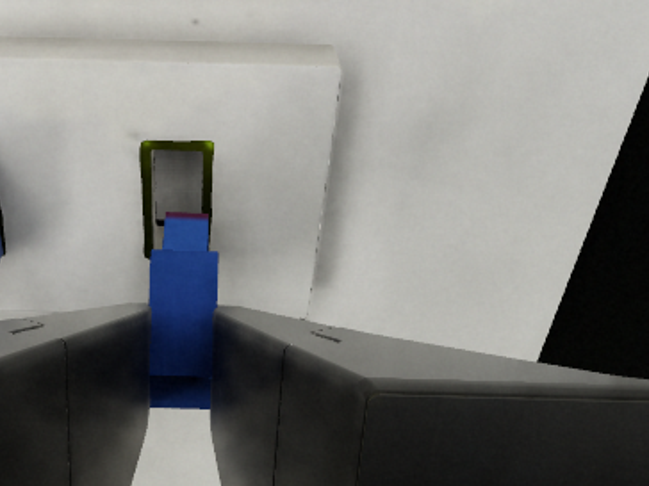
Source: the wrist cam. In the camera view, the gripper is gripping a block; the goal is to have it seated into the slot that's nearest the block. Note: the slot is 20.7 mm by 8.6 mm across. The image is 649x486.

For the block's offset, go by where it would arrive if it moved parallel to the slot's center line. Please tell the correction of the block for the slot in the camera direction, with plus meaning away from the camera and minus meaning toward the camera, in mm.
-4.1 mm

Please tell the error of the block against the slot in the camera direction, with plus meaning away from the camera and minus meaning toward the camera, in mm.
+4.1 mm

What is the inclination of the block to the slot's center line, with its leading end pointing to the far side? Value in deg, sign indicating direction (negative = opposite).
-15

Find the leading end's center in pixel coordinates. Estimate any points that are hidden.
(185, 250)

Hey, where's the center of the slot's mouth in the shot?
(176, 204)

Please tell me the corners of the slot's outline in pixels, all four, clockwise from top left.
(150, 149), (203, 150), (200, 254), (152, 253)

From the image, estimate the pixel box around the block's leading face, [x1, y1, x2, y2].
[165, 211, 208, 285]

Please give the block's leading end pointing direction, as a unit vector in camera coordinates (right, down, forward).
[0.02, -0.79, 0.61]

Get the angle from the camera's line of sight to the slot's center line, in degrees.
33 degrees

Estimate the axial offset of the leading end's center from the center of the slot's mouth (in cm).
0.74 cm

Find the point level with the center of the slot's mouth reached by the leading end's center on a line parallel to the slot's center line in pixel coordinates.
(186, 225)

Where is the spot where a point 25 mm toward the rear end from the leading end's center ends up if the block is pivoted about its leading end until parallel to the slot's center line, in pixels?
(181, 356)

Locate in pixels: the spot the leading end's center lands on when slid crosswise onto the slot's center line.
(175, 229)

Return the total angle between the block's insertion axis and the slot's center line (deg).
15 degrees
